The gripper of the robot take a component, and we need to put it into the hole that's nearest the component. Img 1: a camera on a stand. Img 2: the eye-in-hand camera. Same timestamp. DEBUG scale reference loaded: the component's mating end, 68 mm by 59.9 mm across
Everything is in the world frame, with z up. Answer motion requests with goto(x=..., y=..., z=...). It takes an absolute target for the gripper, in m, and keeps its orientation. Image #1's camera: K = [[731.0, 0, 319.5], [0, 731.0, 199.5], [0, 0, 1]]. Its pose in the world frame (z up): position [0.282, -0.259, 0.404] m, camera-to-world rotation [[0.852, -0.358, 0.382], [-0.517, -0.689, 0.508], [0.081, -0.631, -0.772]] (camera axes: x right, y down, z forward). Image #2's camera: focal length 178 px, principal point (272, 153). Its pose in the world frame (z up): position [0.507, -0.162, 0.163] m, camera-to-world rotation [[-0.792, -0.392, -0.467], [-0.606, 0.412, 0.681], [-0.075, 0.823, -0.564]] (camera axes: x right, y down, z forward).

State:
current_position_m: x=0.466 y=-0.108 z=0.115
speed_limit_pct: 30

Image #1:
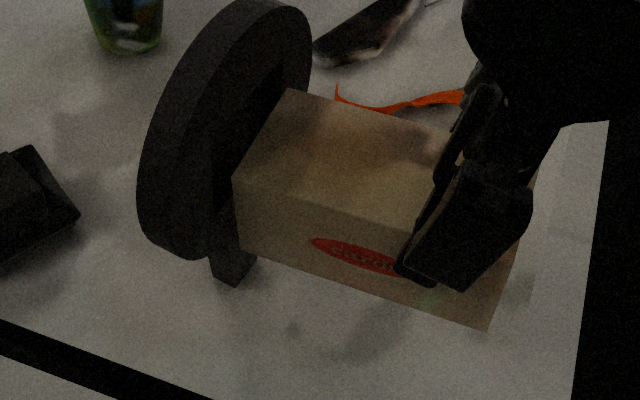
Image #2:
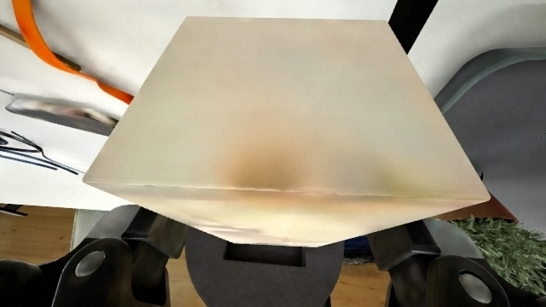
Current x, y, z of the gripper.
x=0.466 y=-0.108 z=0.115
